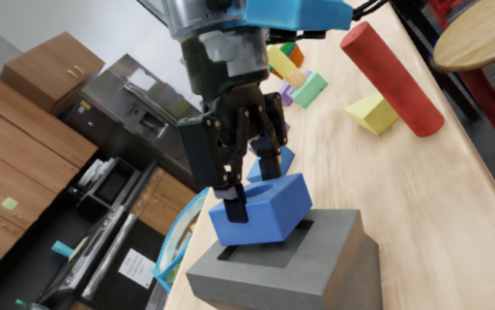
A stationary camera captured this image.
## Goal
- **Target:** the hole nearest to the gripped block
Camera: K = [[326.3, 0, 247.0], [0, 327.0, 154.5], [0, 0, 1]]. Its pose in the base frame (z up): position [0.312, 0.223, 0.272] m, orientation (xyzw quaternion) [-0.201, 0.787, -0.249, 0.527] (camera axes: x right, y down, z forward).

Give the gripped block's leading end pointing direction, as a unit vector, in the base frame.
[-0.07, 0.52, -0.85]

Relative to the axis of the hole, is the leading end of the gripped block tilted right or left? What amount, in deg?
Right, 4°

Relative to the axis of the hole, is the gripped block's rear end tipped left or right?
Left

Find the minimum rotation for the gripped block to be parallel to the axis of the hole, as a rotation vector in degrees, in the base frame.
[1, -8, -5]

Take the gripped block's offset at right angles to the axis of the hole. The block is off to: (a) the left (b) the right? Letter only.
b

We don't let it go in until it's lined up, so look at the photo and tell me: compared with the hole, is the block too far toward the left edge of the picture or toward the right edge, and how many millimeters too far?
Toward the right edge, 5.7 mm

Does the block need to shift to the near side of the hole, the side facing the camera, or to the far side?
near

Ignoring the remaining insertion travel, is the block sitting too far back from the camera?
Yes.

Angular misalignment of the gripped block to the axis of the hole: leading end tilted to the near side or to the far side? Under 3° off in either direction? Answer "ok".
Near side

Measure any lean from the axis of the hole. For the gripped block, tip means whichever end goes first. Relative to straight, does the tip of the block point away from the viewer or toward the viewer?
toward
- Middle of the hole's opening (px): (266, 239)
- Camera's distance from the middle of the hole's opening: 34.0 cm
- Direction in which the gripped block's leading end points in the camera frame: [0.35, 0.93, 0.12]
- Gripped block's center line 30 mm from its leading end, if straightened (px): (260, 199)
